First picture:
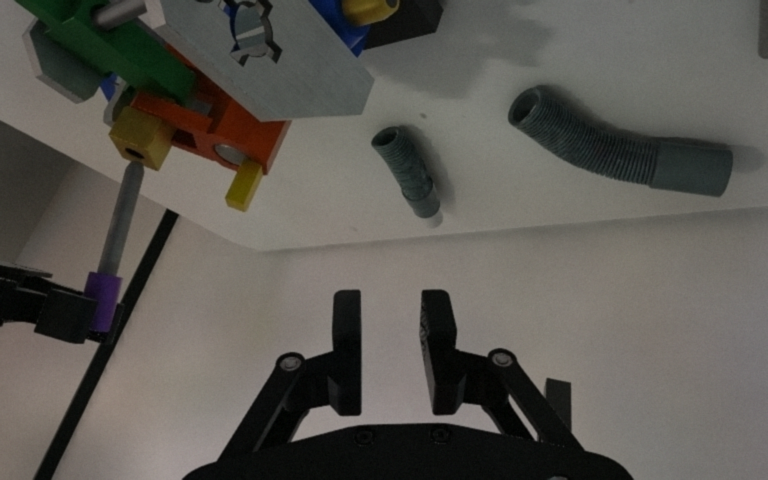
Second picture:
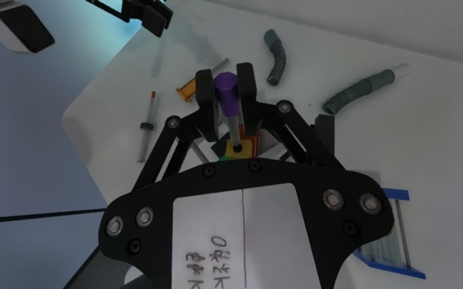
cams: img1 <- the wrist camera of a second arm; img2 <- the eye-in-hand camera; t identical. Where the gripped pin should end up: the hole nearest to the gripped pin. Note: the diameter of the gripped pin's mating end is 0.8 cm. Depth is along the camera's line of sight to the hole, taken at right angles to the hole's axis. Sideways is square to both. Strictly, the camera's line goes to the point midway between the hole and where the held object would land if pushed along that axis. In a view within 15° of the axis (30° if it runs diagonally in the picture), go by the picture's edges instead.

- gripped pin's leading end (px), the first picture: (137,162)
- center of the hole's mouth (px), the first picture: (134,153)
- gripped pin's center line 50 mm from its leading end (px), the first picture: (107,269)
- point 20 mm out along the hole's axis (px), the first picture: (113,191)
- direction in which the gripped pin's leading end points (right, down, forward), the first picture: [0.18, -0.97, 0.18]
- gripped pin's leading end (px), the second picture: (236,143)
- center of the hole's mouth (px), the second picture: (237,148)
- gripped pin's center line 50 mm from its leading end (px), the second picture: (230,111)
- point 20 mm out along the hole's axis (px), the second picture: (232,141)
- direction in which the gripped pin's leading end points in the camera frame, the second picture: [0.10, 0.43, 0.89]
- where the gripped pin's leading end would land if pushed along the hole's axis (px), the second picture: (237,144)
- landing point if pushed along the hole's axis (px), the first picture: (141,155)

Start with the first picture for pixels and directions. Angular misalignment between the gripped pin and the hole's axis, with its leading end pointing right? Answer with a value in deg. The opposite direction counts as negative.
-11.3

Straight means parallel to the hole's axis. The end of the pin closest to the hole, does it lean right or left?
It leans left.

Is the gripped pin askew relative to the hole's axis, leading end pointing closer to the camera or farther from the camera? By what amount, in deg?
closer, 4.9 degrees

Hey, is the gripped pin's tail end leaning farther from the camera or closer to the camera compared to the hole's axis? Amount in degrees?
farther, 4.9 degrees

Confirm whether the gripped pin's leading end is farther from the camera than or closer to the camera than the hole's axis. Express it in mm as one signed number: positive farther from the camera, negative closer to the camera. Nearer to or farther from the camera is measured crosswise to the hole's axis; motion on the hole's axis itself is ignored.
-2.1
